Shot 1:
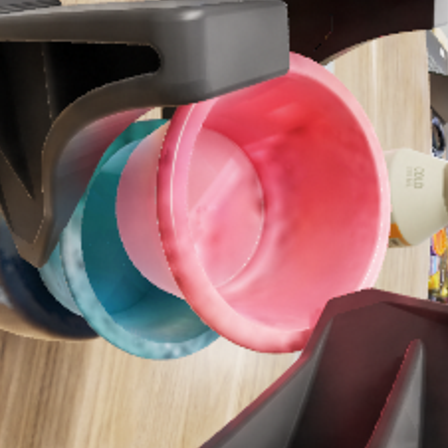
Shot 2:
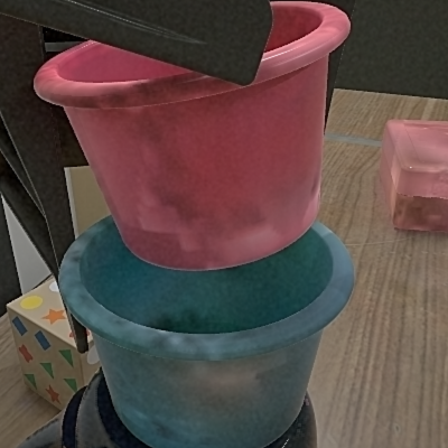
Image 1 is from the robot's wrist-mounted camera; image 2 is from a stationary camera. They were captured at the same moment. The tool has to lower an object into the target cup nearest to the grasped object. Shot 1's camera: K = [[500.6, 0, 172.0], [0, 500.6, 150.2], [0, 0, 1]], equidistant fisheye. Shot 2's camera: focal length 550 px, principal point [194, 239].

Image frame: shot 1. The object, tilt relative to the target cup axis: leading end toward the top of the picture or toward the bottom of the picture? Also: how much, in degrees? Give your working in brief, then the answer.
Leading end at [195, 208]
30 mm back along its center line: [257, 202]
If it were straight, that would be at [270, 197]
The difference has a component of 3.8 px toward the bottom of the picture
At about 3.91 px/mm, that's 3.8 / 3.91 = 1.0 mm
Its back end leans asin(1.0 / 30) = 2° that way, so its leading end points toward the top of the picture
Answer: up, 2°

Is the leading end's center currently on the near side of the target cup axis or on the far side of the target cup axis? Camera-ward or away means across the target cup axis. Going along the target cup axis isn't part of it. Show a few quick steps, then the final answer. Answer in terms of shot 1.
Shot 1: leading end at [195, 208], target cup at [175, 238]
Shot 2: leading end at [218, 215], target cup at [205, 253]
Let g be the gap along the axis, d the offset away from shot 1's camera, and s the offset downward in shot 1
s ≈ -8.4 mm
In shot 1 it looks 6.7 mm out along the axis: 0.62 g + 0.78 d + 0.03 s = 6.7
In shot 2 it looks 10.4 mm out along the axis: 0.85 g - 0.03 d - 0.52 s = 10.4
Solving: g = 7.2 mm, d = 3.2 mm
Answer: far side

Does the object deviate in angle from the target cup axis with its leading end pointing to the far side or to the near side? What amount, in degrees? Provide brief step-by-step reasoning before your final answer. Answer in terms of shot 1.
If it were straight, the object would be seen about 41° from end-on
It's seen about 31° from end-on
Its back end leans 41 - 31 = 10° to the near side, so its leading end points to the far side
Answer: far side, 10°
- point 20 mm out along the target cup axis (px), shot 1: [219, 235]
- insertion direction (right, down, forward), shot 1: [-0.61, 0.18, 0.77]
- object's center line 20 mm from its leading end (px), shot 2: [206, 146]
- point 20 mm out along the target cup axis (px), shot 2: [204, 184]
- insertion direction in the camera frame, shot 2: [0.01, 0.86, 0.50]
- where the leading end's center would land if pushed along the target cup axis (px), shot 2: [218, 238]
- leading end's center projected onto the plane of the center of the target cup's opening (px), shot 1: [180, 210]

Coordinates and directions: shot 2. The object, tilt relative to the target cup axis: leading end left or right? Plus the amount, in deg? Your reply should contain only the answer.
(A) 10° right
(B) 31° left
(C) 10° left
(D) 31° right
A

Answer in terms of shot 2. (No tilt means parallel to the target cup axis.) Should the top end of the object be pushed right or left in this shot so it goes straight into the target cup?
Right.
